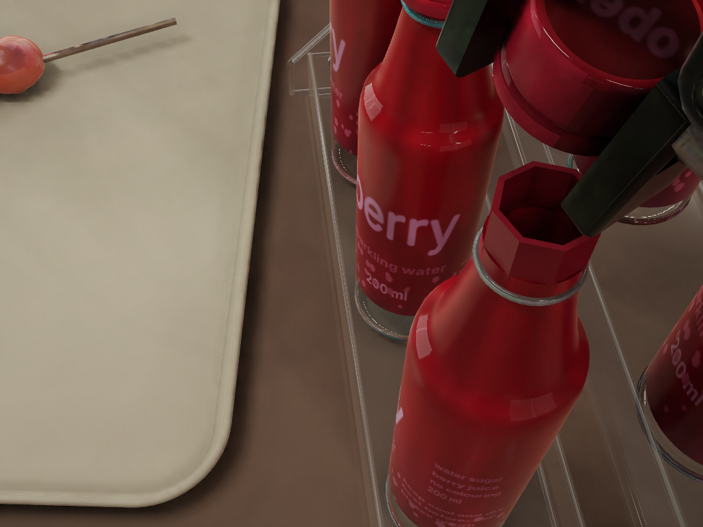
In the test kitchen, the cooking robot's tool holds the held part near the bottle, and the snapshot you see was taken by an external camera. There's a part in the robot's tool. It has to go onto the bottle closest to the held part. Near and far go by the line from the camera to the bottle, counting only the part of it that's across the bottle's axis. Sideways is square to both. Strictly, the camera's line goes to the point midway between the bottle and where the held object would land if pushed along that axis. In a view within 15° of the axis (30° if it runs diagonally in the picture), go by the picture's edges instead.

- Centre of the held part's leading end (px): [576, 81]
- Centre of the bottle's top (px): [548, 204]
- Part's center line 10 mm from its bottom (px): [601, 43]
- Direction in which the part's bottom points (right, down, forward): [-0.14, 0.39, 0.91]
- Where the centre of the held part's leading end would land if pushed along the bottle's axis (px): [533, 213]

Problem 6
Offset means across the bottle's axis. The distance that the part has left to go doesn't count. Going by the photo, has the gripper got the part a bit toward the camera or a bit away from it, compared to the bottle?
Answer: A bit toward the camera, 3.5 mm.

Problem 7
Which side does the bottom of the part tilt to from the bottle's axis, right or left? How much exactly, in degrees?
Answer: 11° left

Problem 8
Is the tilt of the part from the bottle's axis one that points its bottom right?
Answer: No

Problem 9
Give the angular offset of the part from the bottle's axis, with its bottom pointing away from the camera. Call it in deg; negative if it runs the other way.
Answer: 8

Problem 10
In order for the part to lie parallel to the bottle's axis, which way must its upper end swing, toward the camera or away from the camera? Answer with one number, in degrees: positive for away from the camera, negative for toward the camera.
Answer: 8
